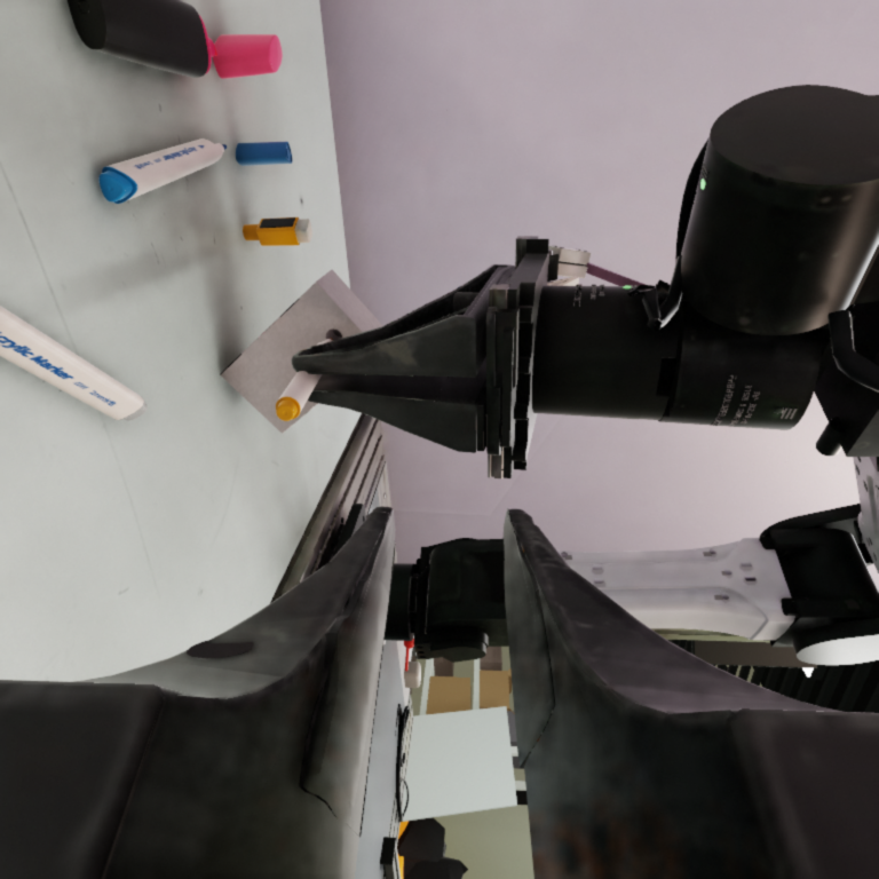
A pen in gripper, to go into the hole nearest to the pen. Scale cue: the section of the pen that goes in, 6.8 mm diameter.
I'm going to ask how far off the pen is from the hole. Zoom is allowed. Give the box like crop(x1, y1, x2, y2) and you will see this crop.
crop(280, 290, 400, 410)
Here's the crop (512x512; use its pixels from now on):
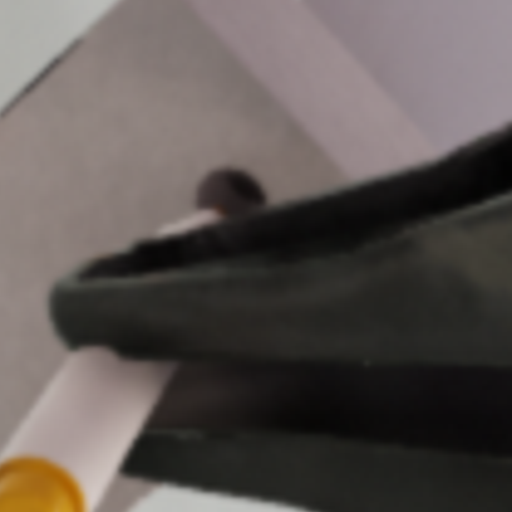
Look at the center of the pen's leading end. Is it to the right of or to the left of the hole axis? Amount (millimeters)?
right, 1.1 mm
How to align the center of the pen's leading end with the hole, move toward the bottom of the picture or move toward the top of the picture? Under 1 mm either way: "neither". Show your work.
Leading end at (218, 213), hole at (231, 203)
Gap along the axis ≈ 10.2 mm
Pushed straight in, it lands at (238, 188)
Its miss has a component of 15.5 px toward the top of the picture
Scale that way ≈ 7.95 px/mm
Offset = 15.5 / 7.95 = 1.9 mm
Answer: down
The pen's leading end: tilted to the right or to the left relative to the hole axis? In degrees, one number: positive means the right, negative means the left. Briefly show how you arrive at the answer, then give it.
Leading end at (218, 213)
50 mm back along its center line: (121, 365)
If it were straight, that would be at (93, 365)
The difference has a component of 27.6 px to the right
At about 9.89 px/mm, that's 27.6 / 9.89 = 2.8 mm
Its back end leans asin(2.8 / 50) = 3° that way, so its leading end points to the left
Answer: -3
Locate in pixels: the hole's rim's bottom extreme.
(234, 239)
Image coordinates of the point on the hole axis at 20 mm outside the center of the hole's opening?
(188, 255)
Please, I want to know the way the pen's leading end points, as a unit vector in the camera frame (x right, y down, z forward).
[0.02, -0.46, 0.89]
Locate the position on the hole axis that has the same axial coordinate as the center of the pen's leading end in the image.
(210, 229)
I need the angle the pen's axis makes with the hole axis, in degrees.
3°
